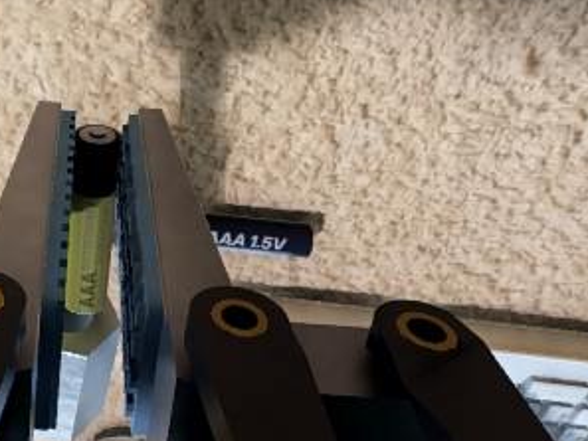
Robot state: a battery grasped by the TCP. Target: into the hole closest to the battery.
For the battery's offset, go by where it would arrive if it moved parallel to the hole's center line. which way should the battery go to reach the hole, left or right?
left

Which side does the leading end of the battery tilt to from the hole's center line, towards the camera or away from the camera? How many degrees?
6.0° towards

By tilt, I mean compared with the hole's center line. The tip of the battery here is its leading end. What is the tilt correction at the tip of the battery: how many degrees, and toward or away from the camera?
6.0° away from the camera

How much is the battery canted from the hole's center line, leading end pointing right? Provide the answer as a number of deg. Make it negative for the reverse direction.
4.1

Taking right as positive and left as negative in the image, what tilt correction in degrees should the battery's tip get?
-4.1°

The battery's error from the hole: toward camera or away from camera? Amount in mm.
Away from camera, 2.2 mm.

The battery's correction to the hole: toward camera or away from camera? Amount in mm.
Toward camera, 2.2 mm.

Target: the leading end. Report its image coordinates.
(83, 300)

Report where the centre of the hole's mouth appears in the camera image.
(67, 312)

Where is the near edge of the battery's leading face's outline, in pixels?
(80, 316)

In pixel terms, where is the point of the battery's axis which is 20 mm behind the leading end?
(89, 227)

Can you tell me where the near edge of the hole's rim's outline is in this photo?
(63, 332)

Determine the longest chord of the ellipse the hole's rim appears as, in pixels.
52

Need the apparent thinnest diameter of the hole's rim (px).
40

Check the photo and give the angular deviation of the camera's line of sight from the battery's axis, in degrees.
48.2

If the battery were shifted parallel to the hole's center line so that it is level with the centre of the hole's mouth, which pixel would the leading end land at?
(82, 306)

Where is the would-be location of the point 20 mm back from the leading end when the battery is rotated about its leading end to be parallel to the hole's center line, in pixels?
(95, 235)
